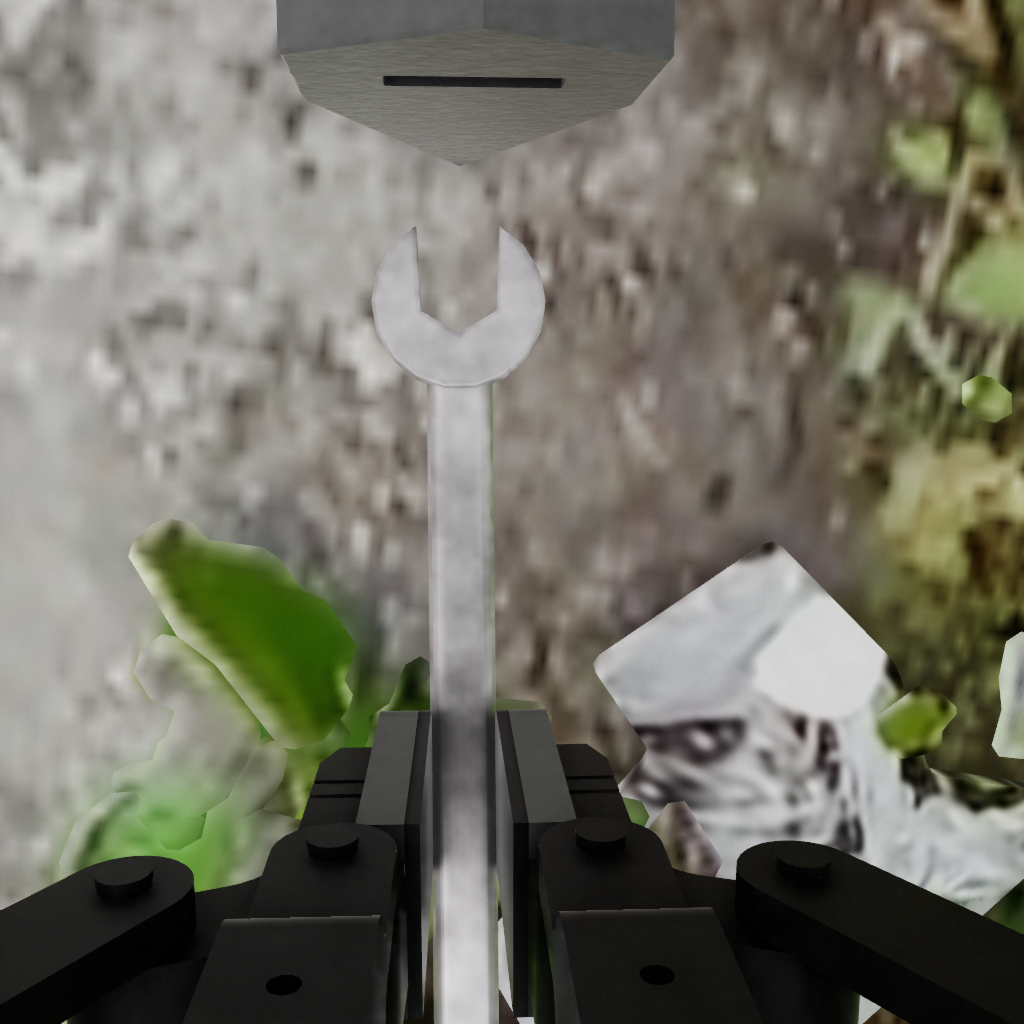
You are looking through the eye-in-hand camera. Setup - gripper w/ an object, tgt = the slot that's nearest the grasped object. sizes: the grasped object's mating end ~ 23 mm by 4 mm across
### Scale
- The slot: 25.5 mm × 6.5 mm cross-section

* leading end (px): (458, 228)
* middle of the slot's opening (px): (474, 82)
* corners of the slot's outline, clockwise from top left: (381, 75), (566, 78), (561, 88), (383, 85)
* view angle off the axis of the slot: 78°

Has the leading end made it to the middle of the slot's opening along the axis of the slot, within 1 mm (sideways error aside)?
no
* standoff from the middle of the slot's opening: 21 mm
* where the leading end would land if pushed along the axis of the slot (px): (456, 61)
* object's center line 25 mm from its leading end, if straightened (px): (459, 416)

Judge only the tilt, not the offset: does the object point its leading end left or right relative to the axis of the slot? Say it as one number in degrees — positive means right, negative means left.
0

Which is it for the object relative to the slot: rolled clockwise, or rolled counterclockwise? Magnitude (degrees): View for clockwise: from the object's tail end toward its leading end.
counterclockwise, 1°

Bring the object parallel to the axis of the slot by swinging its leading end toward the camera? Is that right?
yes

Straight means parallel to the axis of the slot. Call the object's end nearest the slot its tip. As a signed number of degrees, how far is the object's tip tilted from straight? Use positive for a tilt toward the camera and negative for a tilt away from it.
-7°

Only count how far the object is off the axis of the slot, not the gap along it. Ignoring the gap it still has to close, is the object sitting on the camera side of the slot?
Yes

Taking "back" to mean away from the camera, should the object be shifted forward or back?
back
